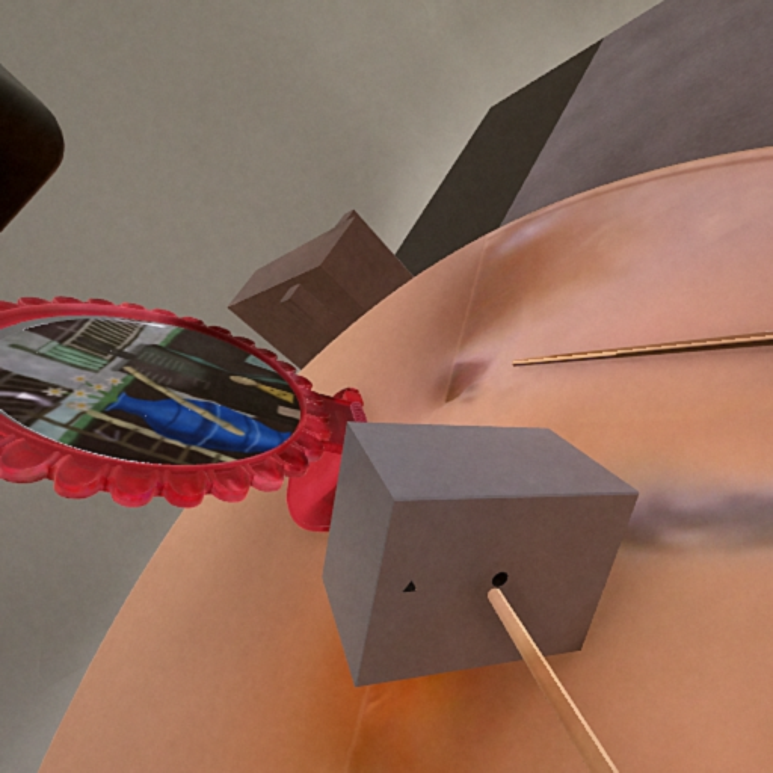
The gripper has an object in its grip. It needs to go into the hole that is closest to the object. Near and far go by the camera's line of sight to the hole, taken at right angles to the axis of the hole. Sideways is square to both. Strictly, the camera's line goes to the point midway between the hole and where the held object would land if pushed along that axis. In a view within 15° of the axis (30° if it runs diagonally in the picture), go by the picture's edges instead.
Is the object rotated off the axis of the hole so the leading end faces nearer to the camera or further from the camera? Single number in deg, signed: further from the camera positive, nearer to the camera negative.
12.0
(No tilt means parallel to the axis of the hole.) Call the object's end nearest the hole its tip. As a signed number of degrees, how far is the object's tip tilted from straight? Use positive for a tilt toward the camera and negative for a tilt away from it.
-12.0°
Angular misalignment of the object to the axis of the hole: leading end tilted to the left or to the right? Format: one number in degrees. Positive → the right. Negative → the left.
2.5
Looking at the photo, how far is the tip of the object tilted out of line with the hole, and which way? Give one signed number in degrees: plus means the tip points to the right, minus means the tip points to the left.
2.5°
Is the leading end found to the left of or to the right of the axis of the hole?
left
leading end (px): (494, 594)
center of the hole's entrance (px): (500, 579)
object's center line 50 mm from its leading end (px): (601, 768)
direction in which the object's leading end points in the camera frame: [-0.17, -0.21, 0.96]
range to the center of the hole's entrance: 15.5 cm
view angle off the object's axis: 40.5°
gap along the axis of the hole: 4.4 mm
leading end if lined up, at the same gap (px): (508, 590)
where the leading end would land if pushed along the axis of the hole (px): (486, 583)
